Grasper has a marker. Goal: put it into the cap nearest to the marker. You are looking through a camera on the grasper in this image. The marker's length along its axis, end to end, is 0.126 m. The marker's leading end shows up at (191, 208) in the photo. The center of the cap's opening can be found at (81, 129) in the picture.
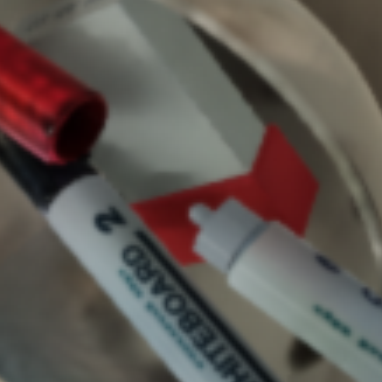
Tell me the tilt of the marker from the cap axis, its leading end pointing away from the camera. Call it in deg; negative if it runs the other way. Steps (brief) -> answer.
If it were straight, the marker would be seen about 67° from end-on
It's seen about 74° from end-on
Its back end leans 74 - 67 = 7° away from the camera, so its leading end points toward the camera
=> -7
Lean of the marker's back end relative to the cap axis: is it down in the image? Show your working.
Leading end at (191, 208)
30 mm back along its center line: (331, 311)
If it were straight, that would be at (331, 305)
The difference has a component of 5.1 px down in the image
At about 6.07 px/mm, that's 5.1 / 6.07 = 0.8 mm
Its back end leans asin(0.8 / 30) = 2° that way, so its leading end points up in the image
=> yes
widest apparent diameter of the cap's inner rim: 70 px
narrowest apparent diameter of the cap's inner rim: 37 px
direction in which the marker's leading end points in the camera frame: [-0.80, -0.58, 0.17]
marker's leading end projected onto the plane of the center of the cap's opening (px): (78, 130)
